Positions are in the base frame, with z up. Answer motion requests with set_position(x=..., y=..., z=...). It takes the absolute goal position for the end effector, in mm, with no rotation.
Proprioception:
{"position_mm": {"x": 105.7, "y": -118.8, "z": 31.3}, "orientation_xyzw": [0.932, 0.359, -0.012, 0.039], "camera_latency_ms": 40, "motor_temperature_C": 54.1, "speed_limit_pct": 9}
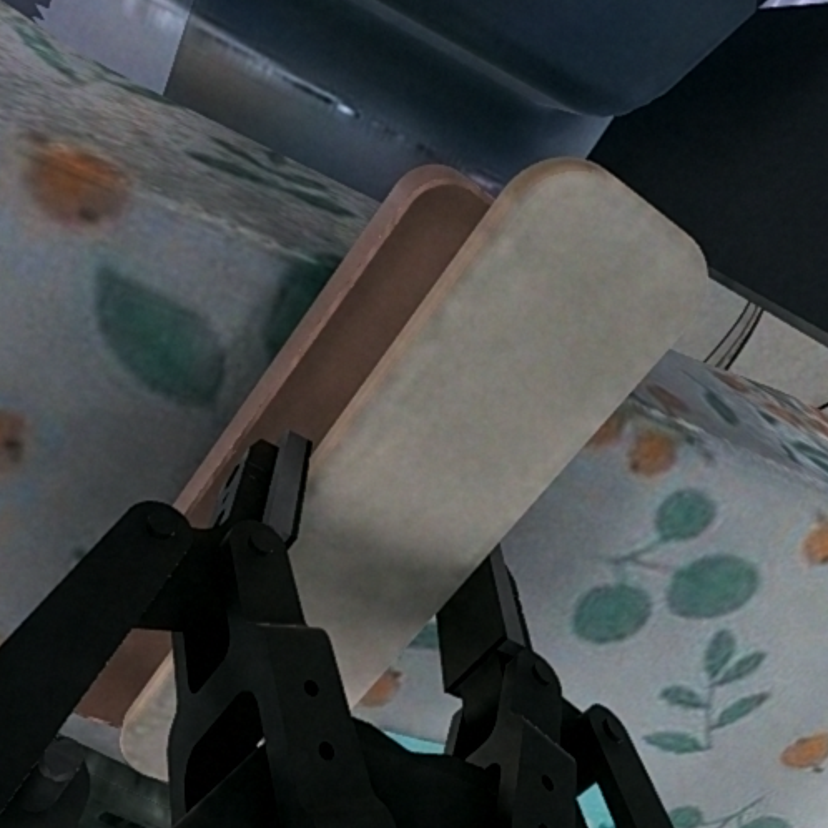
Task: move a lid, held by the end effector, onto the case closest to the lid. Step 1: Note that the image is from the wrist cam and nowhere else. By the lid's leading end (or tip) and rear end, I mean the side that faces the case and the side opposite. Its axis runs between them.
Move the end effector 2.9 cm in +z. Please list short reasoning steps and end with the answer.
Now at {"x": 105.7, "y": -118.8, "z": 31.3}
Move by {"x": 0.0, "y": 0.0, "z": 29.0}
x: 105.7 + 0.0 = 105.7
y: -118.8 + 0.0 = -118.8
z: 31.3 + 29.0 = 60.3
Final answer: set_position(x=105.7, y=-118.8, z=60.3)
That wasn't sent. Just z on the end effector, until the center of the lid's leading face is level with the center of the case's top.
set_position(x=105.7, y=-118.8, z=18.9)
